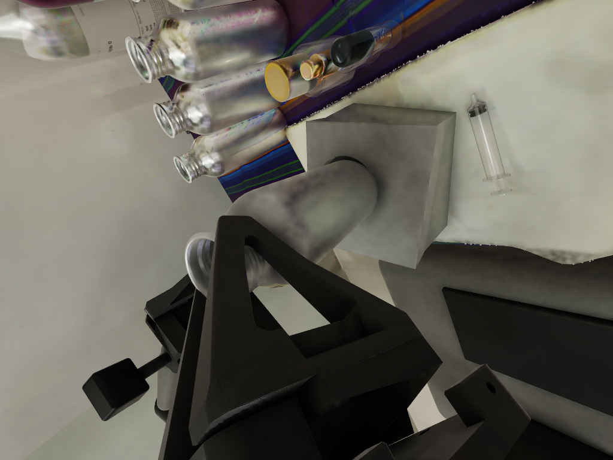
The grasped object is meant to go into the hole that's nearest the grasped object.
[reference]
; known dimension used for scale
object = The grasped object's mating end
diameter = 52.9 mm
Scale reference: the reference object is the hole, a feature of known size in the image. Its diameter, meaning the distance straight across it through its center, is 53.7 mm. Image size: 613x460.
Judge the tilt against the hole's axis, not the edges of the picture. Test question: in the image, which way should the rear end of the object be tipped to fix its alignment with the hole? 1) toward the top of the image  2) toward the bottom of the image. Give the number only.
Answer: 2
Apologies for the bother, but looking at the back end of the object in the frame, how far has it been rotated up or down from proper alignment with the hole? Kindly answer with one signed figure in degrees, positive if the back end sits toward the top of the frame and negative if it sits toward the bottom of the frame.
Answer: +3.7°
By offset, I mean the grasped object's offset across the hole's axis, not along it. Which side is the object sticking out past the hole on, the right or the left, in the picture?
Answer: right
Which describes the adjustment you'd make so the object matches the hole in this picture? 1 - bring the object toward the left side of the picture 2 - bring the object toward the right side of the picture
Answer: 1
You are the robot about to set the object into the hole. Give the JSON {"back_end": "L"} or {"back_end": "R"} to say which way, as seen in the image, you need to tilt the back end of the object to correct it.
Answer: {"back_end": "L"}
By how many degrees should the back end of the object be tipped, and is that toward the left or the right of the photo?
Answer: 3.2°, toward the left.
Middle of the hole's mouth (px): (344, 187)
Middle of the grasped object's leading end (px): (347, 191)
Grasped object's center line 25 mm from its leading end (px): (335, 199)
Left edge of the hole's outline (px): (317, 182)
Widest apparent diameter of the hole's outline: 62 px
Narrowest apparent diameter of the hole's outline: 54 px
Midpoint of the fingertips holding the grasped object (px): (223, 243)
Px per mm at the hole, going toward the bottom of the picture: 1.1
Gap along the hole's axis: 9.0 mm
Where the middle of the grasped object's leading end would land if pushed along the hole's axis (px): (351, 188)
